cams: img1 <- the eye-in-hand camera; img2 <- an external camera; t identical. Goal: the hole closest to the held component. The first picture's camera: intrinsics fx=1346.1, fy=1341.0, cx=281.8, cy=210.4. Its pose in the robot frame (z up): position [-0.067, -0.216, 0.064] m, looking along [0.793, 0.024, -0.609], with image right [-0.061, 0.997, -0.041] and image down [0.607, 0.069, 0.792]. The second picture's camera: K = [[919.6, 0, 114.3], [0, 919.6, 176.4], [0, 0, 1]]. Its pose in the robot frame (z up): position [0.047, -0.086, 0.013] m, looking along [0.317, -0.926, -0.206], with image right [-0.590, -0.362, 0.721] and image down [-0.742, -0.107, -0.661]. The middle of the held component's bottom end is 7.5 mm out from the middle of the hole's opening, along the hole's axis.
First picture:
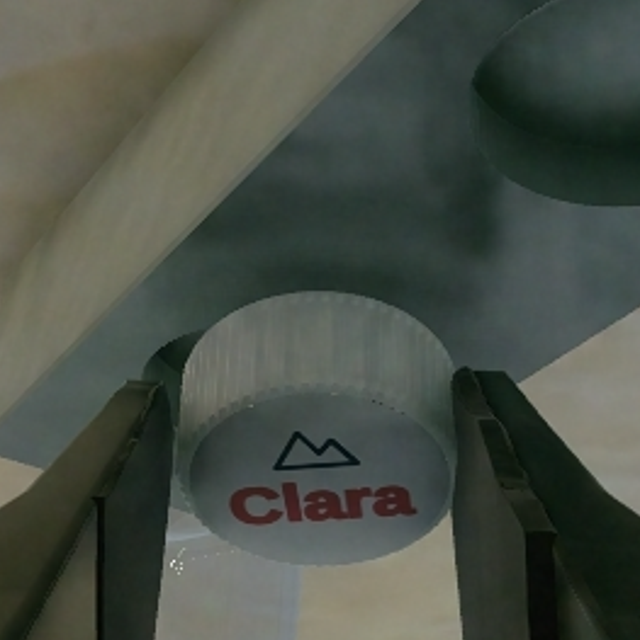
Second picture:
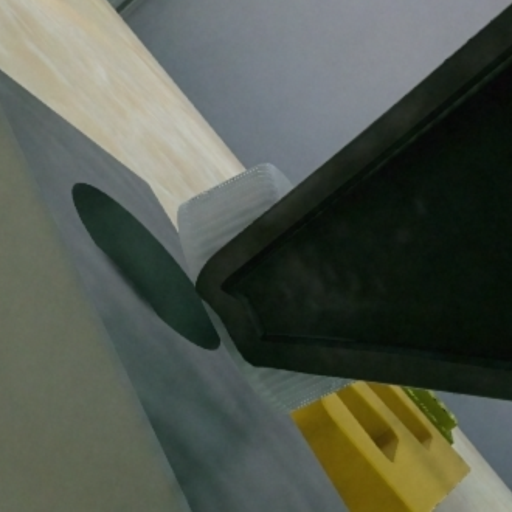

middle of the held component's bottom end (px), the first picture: (319, 392)
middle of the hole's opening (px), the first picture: (267, 391)
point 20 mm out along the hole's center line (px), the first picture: (259, 544)
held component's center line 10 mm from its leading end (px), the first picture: (319, 461)
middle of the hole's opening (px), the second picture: (147, 263)
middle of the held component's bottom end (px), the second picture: (236, 304)
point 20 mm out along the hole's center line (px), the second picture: (251, 172)
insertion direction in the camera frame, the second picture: [-0.72, 0.66, 0.21]
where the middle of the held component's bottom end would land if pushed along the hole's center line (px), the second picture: (194, 340)
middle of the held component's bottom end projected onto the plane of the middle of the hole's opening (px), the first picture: (320, 336)
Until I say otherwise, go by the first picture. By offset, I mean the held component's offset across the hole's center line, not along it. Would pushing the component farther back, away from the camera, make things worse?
No
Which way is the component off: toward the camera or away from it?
Toward the camera, 13.2 mm.
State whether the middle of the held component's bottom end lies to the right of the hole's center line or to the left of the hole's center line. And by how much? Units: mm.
6.0 mm right
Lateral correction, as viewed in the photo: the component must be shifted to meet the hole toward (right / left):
Left
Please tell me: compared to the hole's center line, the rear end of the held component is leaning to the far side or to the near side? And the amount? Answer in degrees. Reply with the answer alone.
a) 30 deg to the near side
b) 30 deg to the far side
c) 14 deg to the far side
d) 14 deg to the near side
d
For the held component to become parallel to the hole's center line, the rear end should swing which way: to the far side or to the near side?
far side
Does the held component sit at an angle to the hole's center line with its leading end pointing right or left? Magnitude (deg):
1 deg left
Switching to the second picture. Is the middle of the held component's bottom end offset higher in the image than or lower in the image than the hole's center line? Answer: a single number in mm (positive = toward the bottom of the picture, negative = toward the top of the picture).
12.3
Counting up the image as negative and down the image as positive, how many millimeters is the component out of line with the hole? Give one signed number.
+12.3 mm
